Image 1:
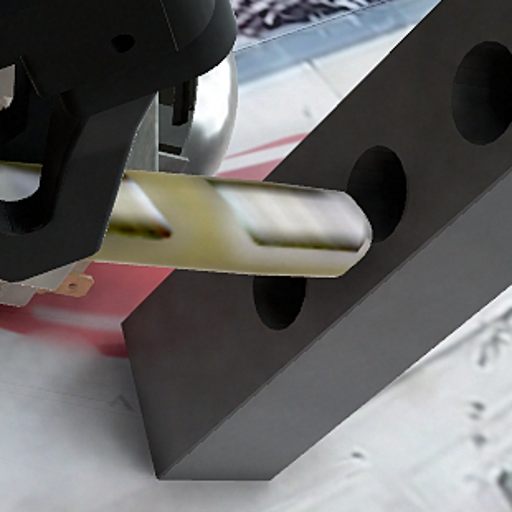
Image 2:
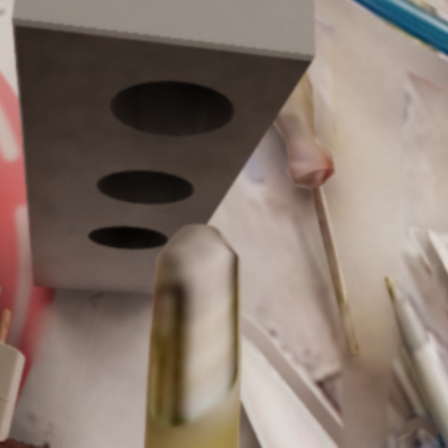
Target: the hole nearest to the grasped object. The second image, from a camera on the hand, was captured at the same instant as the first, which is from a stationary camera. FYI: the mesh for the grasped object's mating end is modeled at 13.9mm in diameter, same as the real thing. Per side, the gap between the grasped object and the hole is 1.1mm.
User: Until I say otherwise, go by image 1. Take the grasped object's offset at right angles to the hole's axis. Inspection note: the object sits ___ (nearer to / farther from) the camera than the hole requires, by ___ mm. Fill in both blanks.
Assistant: Nearer to, 6 mm
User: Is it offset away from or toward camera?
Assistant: Toward
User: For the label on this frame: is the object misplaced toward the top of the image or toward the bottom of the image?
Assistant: Bottom
